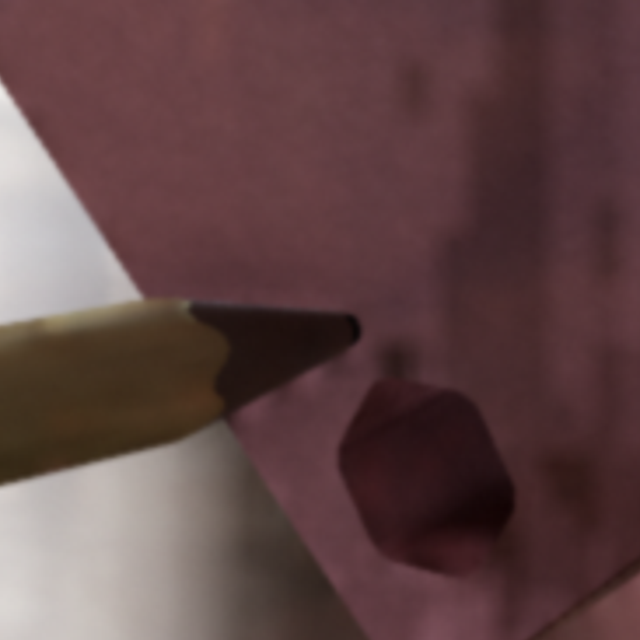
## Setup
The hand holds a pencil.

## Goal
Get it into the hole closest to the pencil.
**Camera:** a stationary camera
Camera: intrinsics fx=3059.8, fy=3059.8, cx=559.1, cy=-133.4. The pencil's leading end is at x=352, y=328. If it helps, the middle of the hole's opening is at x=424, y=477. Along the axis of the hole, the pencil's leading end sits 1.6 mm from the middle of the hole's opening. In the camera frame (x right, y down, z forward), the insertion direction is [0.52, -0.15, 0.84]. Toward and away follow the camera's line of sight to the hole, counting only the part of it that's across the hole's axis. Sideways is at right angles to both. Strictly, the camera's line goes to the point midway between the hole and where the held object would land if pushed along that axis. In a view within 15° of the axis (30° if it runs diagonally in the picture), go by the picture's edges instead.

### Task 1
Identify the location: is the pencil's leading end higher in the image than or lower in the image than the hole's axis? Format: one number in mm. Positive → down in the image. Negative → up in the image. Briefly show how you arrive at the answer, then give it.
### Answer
Leading end at x=352, y=328, hole at x=424, y=477
Gap along the axis ≈ 1.6 mm
Pushed straight in, it lands at x=368, y=320
Its miss has a component of 164.6 px up in the image
Scale that way ≈ 18.01 px/mm
Offset = 164.6 / 18.01 = 9.1 mm
Answer: -9.1
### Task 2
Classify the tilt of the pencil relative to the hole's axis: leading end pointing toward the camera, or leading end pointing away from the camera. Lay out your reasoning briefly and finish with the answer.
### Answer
Leading end at x=352, y=328
20 mm back along its center line: x=119, y=379
If it were straight, that would be at x=121, y=439
The difference has a component of 22.2 px toward the camera
At about 14.69 px/mm, that's 22.2 / 14.69 = 1.5 mm
Its back end leans asin(1.5 / 20) = 4° that way, so its leading end points away from the camera
Answer: Away
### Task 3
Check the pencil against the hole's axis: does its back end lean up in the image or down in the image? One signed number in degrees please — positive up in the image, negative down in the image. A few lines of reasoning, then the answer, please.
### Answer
Leading end at x=352, y=328
20 mm back along its center line: x=119, y=379
If it were straight, that would be at x=121, y=439
The difference has a component of 53.7 px up in the image
At about 20.03 px/mm, that's 53.7 / 20.03 = 2.7 mm
Its back end leans asin(2.7 / 20) = 8° that way, so its leading end points down in the image
Answer: 8
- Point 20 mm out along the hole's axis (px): x=203, y=603
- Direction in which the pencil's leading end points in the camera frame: [0.52, 0.00, 0.85]
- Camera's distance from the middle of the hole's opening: 17.5 cm
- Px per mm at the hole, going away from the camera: 13.9
